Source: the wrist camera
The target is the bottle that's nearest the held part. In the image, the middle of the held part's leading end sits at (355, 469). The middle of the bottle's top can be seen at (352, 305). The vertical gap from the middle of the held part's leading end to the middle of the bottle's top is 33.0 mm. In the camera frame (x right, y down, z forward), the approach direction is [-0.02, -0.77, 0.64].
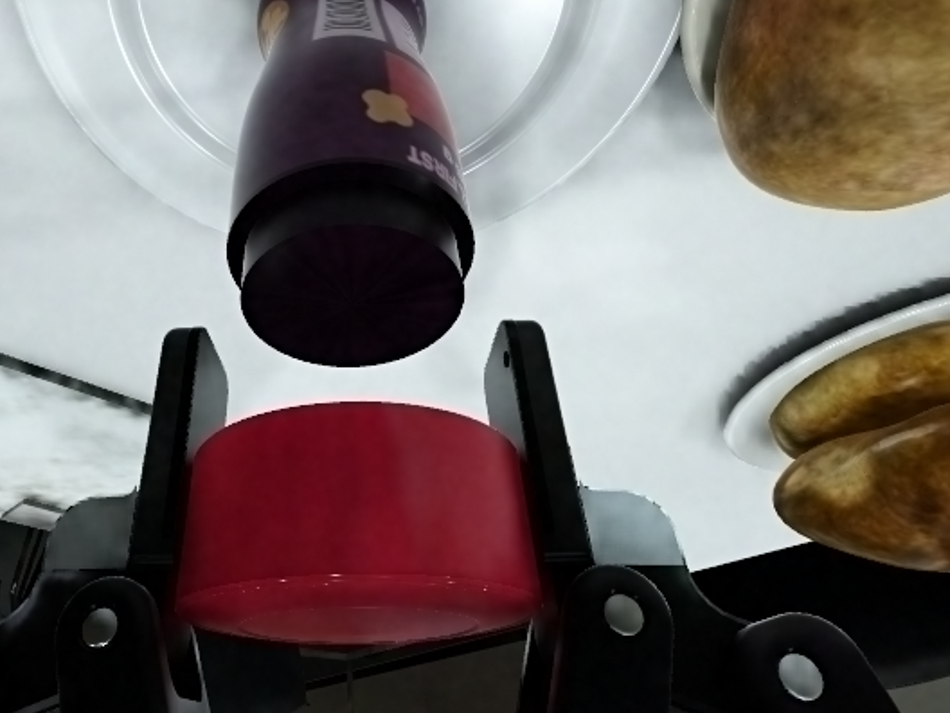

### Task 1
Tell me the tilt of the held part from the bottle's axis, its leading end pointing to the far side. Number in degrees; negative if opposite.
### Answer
-5
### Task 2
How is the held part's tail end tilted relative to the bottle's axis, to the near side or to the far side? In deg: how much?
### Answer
Far side, 5 degrees
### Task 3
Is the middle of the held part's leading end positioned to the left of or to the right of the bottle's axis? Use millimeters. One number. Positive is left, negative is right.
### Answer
0.6
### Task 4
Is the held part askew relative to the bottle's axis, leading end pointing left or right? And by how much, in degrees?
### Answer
Right, 1 degree
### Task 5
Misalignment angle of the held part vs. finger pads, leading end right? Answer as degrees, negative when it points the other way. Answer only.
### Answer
0
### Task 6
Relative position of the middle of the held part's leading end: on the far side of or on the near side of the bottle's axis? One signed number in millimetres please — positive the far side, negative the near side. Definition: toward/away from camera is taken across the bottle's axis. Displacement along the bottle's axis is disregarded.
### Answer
0.3
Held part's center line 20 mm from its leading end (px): (357, 609)
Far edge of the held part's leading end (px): (357, 516)
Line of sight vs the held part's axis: 70 degrees
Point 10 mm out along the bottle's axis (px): (354, 348)
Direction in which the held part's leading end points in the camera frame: [0.00, -0.83, 0.56]
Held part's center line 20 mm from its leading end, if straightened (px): (360, 606)
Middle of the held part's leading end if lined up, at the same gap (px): (359, 468)
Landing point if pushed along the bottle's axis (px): (349, 306)
